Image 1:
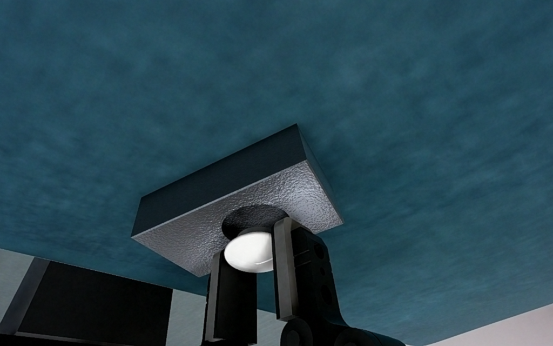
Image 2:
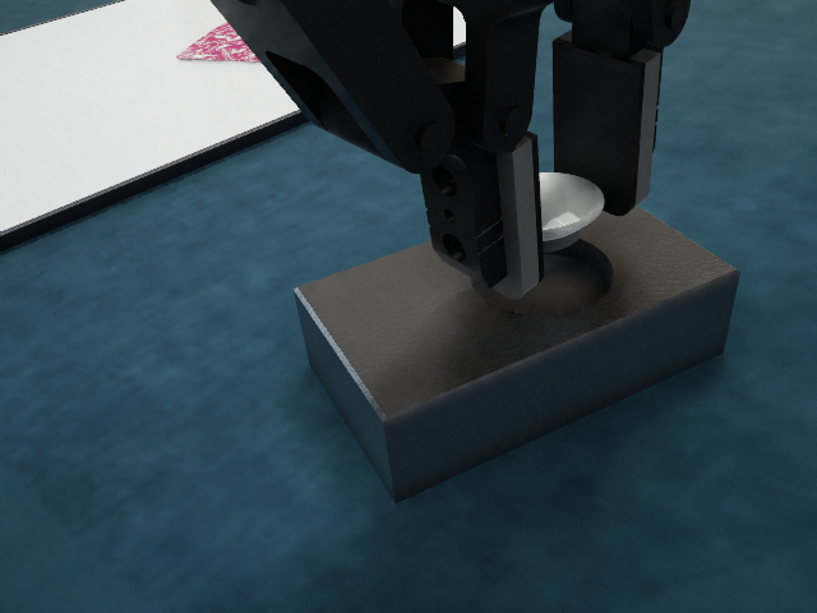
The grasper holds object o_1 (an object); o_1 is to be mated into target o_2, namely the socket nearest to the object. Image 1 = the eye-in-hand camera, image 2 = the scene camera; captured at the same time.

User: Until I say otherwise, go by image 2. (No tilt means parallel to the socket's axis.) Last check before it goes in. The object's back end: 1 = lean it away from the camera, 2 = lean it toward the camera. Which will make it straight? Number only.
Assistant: 2

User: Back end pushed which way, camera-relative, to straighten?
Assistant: Toward the camera.

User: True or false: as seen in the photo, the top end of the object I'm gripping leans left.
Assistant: True

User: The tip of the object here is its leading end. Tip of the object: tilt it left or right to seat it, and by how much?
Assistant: Left by 3.9°

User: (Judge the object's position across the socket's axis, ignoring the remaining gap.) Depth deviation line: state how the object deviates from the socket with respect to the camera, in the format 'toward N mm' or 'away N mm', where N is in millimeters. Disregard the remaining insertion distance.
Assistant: away 3 mm
